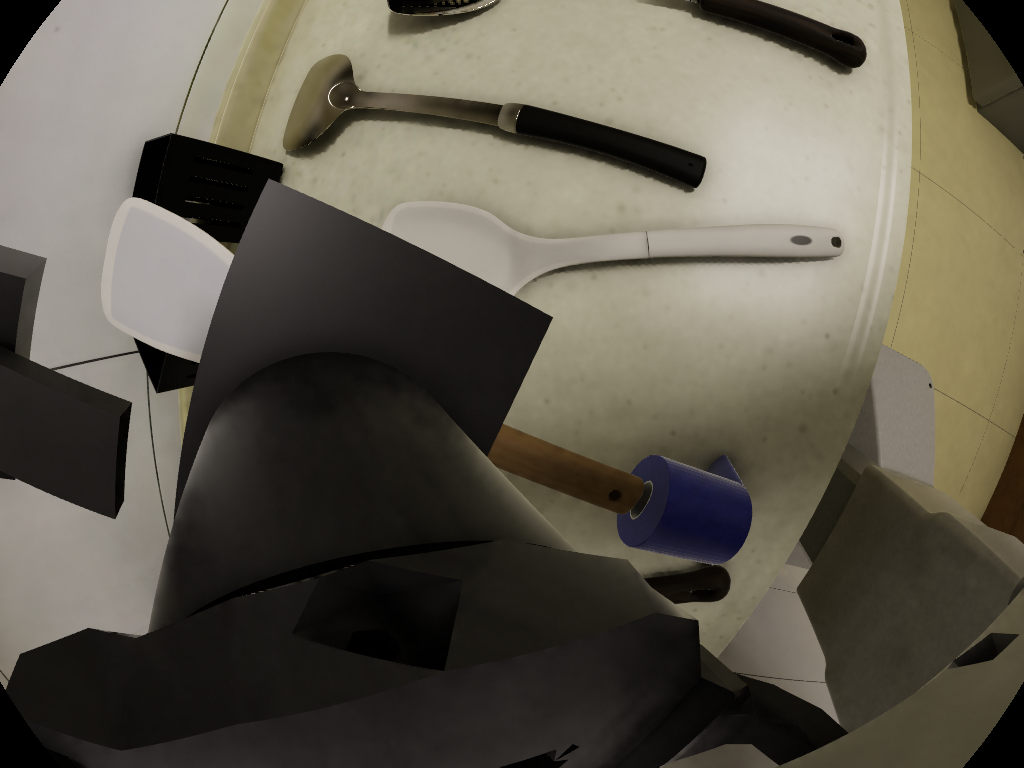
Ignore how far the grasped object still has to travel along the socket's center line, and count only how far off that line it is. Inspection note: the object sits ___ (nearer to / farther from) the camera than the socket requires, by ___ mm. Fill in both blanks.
Nearer to, 19 mm

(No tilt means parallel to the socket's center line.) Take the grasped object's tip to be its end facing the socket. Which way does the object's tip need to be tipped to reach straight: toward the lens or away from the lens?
Toward the lens, by 4.5°.

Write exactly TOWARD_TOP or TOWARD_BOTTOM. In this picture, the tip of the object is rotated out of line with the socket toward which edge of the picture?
TOWARD_BOTTOM

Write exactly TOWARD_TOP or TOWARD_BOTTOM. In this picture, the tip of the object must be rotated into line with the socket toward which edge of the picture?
TOWARD_TOP
